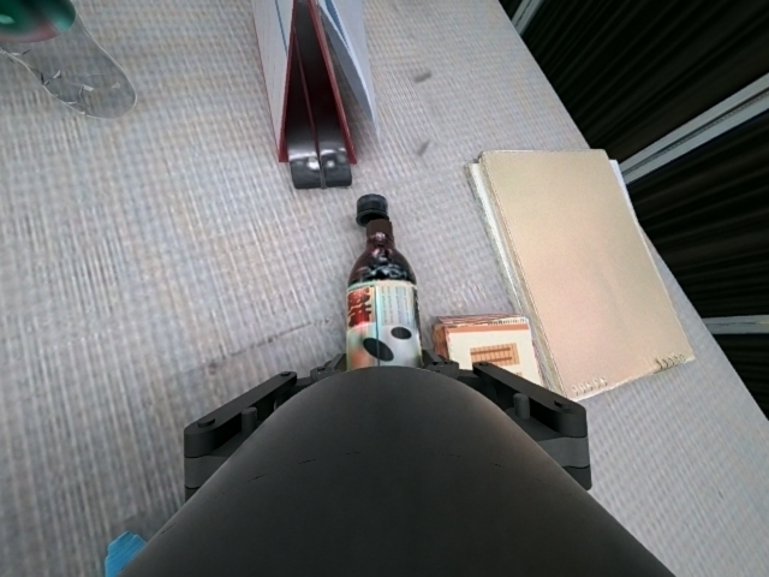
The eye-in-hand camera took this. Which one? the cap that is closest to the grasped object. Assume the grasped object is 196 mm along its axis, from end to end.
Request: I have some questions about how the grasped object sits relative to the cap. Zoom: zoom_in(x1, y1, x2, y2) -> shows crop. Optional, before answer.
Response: zoom_in(310, 200, 450, 340)
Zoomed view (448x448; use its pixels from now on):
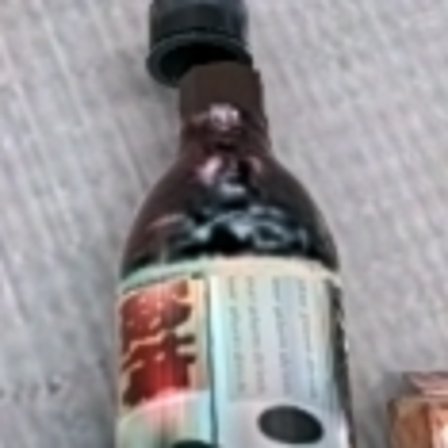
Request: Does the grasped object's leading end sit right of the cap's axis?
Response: yes
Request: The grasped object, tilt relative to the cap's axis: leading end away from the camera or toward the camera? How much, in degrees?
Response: 0.3° toward
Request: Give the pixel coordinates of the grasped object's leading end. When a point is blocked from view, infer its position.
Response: (221, 84)
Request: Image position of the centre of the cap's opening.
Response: (200, 66)
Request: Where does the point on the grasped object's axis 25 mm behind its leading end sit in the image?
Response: (224, 164)
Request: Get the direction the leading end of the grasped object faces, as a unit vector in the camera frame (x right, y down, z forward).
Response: [-0.04, -0.97, 0.22]
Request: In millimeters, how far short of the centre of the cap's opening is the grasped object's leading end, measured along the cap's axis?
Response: 5.7 mm
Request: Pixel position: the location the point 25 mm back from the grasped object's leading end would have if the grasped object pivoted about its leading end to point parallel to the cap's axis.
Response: (224, 164)
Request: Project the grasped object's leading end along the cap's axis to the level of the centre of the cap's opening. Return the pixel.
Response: (220, 66)
